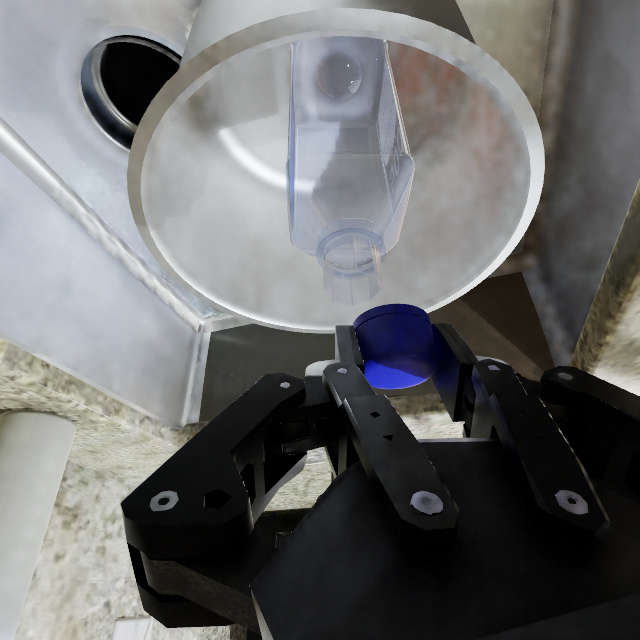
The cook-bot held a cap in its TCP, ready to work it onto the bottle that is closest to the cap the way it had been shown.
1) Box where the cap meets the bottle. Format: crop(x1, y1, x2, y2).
crop(260, 170, 490, 400)
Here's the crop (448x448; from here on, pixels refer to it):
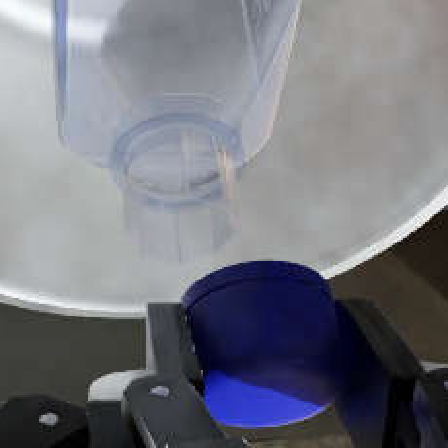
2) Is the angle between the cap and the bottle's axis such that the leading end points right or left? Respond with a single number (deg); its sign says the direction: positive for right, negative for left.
-0.5
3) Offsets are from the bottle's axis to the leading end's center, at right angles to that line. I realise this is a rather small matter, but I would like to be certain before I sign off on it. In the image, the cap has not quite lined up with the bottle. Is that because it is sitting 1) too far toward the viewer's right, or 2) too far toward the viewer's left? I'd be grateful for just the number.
1
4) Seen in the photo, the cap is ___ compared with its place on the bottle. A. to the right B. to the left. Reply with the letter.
A
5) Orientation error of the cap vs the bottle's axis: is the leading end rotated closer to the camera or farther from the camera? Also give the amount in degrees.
0.6 degrees farther
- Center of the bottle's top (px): (183,232)
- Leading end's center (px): (254,304)
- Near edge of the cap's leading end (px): (252,261)
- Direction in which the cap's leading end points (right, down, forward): [-0.03, -0.83, 0.56]
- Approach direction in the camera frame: [-0.02, -0.84, 0.55]
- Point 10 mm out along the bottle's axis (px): (186,269)
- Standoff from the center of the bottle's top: 20 mm
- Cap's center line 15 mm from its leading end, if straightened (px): (262,368)
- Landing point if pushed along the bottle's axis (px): (244,228)
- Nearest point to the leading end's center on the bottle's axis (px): (189,308)
